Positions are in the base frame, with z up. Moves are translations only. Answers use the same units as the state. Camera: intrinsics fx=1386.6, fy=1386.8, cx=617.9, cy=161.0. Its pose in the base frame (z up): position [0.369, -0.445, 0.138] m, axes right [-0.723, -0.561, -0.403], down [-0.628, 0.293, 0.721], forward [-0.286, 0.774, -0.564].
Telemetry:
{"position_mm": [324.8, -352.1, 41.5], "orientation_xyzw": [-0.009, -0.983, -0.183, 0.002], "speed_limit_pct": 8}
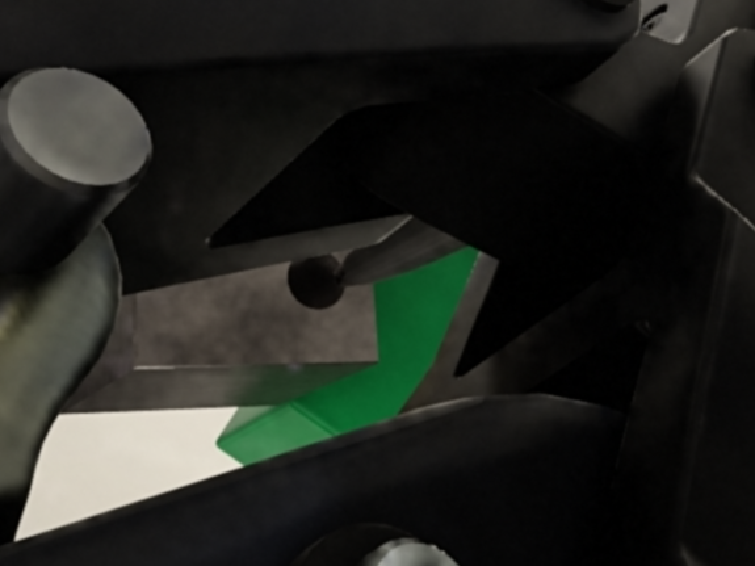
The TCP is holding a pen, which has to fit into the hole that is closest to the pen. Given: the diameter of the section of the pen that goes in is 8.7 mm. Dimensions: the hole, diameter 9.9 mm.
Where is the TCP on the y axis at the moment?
-352.1
